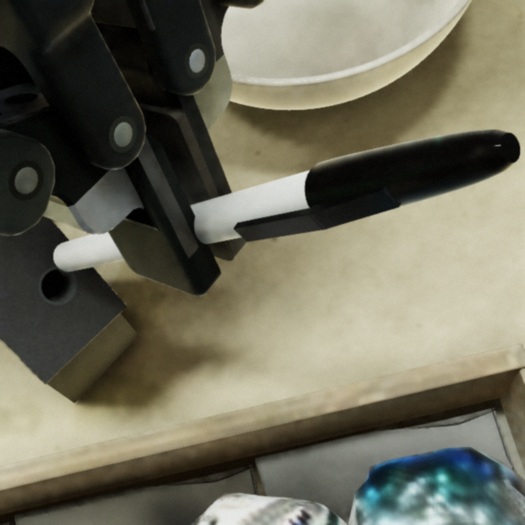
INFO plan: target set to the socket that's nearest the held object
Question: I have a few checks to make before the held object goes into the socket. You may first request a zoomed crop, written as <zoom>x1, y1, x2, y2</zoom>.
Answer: <zoom>10, 180, 180, 350</zoom>
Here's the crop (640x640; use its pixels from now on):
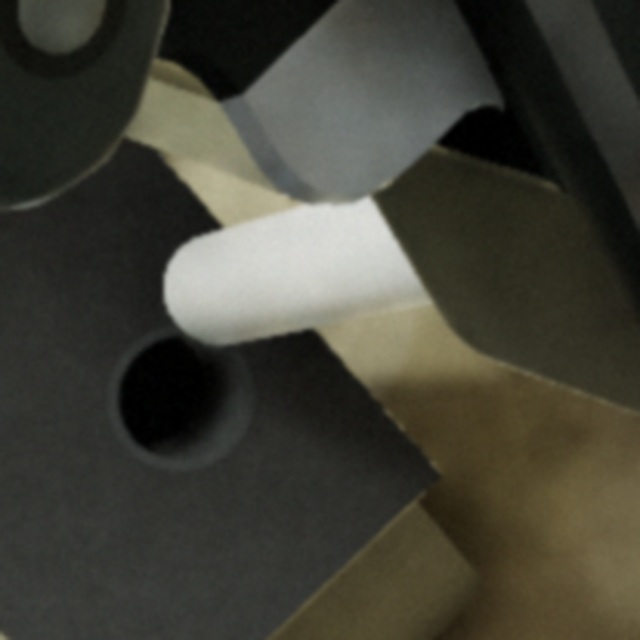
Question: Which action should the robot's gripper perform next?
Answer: Swing the held object's back end 6° left and 8° toward the bottom of the picture, pivoting on its leading end. Shift the held object 8 mm toward the bottom of the picture. Then push it straight in.
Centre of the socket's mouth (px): [181, 397]
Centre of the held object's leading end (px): [211, 291]
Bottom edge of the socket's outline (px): [183, 459]
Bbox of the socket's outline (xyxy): [119, 336, 243, 459]
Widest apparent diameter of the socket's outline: 127 px
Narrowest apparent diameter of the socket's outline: 122 px
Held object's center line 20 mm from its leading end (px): [317, 264]
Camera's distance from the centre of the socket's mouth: 22.5 cm
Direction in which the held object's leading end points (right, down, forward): [-0.56, 0.08, 0.82]
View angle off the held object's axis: 21°
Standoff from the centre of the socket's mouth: 7 mm
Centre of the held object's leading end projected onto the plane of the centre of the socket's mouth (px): [186, 285]
